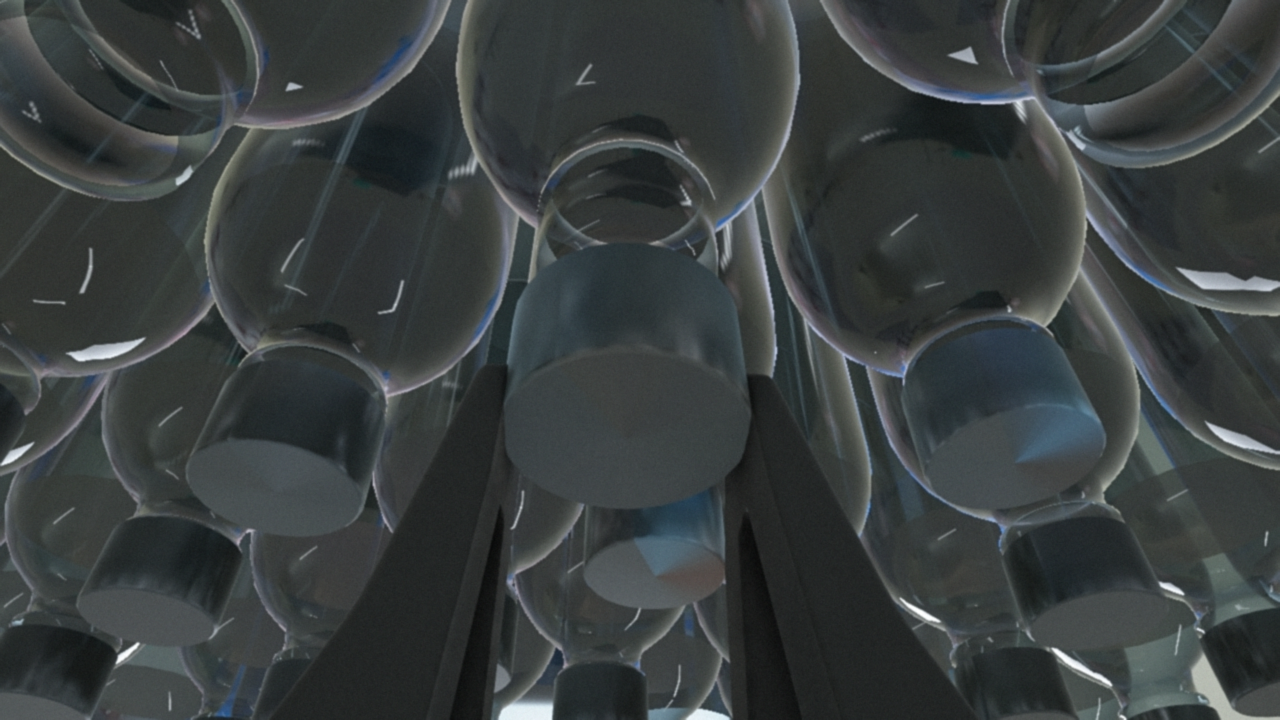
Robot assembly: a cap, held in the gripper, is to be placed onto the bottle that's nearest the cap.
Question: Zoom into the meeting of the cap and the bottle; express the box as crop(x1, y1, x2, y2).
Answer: crop(420, 20, 880, 480)
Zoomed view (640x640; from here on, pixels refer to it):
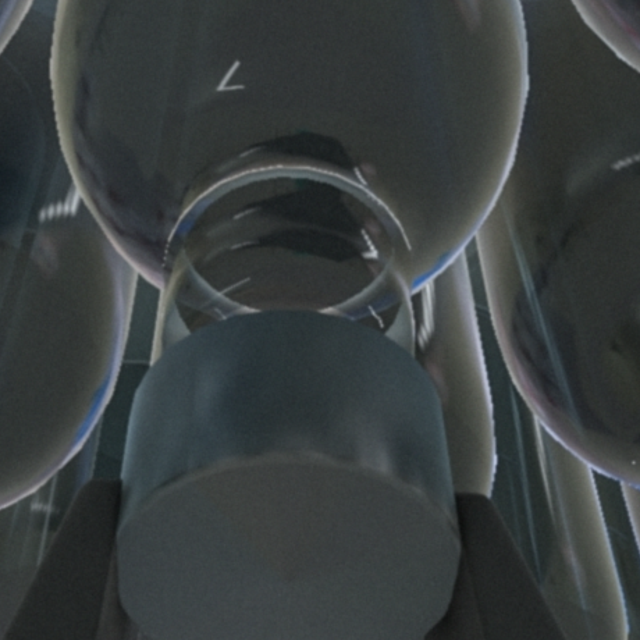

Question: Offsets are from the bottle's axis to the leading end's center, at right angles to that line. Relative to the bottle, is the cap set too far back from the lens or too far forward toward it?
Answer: Too far forward toward the lens, 2 mm.

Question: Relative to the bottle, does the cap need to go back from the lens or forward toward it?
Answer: Back from the lens, 2 mm.

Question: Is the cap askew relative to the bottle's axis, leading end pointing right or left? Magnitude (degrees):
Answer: 0 degrees
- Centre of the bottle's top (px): (287,383)
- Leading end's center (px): (286,435)
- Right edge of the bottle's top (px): (414,384)
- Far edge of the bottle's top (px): (286,472)
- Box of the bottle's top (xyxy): [161, 279, 414, 471]
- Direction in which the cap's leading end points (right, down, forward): [-0.01, -0.71, 0.70]
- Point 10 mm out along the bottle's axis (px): (286,456)
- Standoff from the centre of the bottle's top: 9 mm
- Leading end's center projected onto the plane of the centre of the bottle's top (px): (287,369)
